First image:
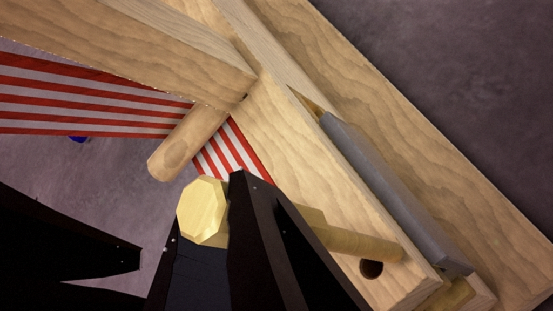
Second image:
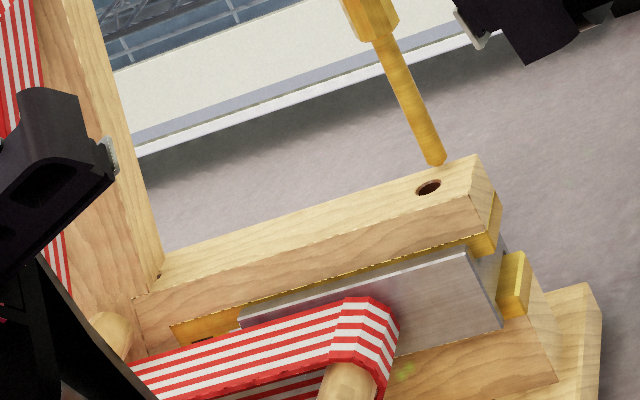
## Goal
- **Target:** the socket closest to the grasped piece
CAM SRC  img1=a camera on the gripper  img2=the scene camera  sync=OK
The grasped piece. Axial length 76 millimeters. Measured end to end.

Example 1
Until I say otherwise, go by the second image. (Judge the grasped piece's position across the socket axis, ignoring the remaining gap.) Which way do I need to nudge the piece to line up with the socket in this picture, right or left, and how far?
Left, 5 mm
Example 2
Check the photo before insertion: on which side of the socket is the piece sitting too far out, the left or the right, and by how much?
The right, 5 mm
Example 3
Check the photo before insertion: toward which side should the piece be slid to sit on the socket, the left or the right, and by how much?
The left, 5 mm
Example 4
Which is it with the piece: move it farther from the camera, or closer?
Move it closer to the camera, 7 mm.
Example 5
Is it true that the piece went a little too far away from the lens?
Yes
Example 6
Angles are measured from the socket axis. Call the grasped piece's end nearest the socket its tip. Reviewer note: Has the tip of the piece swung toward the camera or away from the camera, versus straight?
The tip has swung 3° away from the camera.
